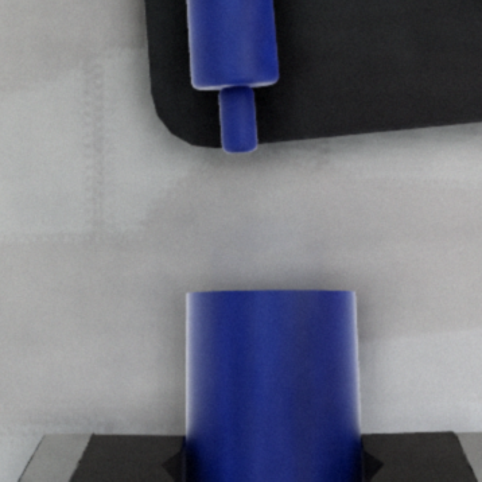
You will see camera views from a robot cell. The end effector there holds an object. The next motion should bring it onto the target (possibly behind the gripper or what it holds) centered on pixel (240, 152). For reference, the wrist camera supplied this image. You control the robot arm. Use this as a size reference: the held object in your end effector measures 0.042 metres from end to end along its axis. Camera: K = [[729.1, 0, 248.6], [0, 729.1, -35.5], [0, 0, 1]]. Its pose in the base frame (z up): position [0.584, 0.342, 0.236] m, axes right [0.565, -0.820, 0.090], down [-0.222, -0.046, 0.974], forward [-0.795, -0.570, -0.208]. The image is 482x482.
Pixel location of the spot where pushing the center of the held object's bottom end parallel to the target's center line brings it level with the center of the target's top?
[258, 152]
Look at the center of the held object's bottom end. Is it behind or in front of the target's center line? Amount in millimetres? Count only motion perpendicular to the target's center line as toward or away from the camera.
Unclear from this view: somewhere between 17.0 mm in front and 1.0 mm in front. I'd look again from closer, or from another side.
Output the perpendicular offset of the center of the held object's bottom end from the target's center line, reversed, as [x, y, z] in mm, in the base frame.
[-4.3, -0.4, 0.0]
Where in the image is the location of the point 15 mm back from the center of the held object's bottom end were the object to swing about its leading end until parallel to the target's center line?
[284, 440]
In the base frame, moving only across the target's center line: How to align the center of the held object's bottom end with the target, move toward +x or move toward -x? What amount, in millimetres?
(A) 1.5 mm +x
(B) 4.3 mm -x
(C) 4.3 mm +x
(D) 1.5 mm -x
B
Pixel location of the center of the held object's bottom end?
[270, 292]
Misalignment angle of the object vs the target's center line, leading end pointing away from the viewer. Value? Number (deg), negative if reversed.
+14
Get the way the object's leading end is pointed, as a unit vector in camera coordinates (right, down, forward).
[-0.01, -0.90, 0.43]
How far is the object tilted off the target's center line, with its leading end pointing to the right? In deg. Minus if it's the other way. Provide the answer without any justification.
+5
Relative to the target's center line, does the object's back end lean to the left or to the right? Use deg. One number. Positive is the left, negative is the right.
+5
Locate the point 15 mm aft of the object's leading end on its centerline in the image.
[273, 450]
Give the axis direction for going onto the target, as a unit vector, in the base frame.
[0.00, 0.00, -1.00]
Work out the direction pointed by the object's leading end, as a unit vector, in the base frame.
[-0.15, -0.20, -0.97]
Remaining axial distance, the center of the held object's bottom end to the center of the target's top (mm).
15.4 mm
